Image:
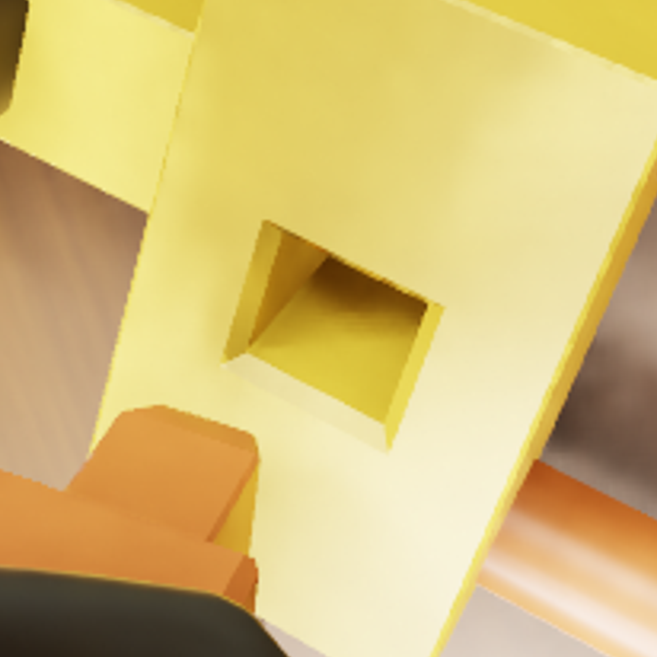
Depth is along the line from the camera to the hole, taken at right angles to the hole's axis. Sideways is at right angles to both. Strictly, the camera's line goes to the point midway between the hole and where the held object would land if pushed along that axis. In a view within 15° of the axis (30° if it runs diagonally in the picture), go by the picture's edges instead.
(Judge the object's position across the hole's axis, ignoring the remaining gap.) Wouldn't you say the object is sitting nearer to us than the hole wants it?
No

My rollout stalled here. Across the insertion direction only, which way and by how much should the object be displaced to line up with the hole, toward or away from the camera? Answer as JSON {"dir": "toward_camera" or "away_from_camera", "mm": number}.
{"dir": "toward_camera", "mm": 7.1}

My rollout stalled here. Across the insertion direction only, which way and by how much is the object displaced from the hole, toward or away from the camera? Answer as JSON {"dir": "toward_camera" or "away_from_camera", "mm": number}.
{"dir": "away_from_camera", "mm": 7.1}

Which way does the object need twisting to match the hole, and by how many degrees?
Clockwise, 9°

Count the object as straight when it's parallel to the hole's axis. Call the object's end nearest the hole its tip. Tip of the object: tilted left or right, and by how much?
Left by 5°

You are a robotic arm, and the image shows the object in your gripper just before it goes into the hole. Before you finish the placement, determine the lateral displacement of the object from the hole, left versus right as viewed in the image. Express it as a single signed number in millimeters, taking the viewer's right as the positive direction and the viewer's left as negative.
-1.1 mm
